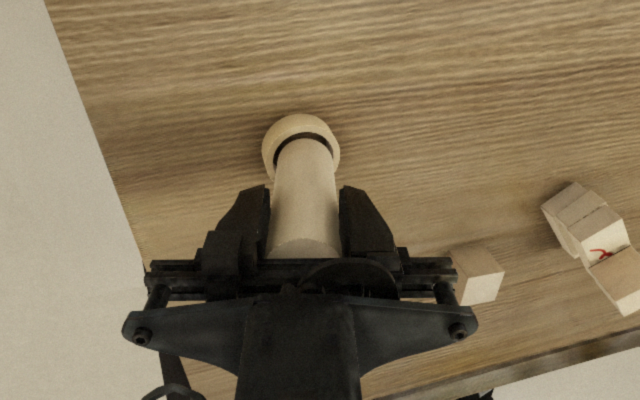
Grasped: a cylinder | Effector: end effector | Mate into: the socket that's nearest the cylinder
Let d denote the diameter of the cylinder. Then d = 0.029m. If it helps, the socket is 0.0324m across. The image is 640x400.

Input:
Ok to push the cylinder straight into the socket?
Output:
Not yet. Swing the cylinder's rear end 10.2° to the right and 10.2° away from the viewer, pivoting on its leading end. Then slide it straight in.
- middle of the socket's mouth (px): [303, 160]
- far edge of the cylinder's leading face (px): [314, 187]
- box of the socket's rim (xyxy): [273, 132, 333, 185]
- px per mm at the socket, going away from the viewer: 1.6
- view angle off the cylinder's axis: 25.0°
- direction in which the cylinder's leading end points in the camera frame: [-0.02, -0.49, 0.87]
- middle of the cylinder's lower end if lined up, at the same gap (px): [305, 164]
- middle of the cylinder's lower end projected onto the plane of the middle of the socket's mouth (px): [303, 160]
